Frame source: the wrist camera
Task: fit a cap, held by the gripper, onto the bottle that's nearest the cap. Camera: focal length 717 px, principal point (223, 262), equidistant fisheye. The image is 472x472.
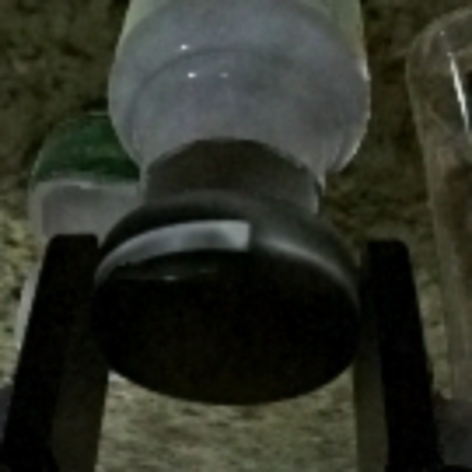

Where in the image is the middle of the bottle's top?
(230, 204)
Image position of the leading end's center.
(227, 272)
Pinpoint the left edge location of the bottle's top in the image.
(136, 197)
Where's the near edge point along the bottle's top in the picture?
(235, 137)
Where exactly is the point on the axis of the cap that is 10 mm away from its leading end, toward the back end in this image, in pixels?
(223, 327)
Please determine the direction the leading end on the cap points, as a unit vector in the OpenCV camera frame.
[0.05, -0.81, 0.58]
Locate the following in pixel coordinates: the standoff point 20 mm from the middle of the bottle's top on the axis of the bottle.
(222, 306)
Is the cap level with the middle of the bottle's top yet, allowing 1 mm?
no
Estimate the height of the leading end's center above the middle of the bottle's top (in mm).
14.0
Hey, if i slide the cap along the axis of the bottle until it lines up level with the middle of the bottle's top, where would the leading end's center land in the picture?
(232, 203)
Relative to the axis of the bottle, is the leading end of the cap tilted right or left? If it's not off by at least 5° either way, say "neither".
neither
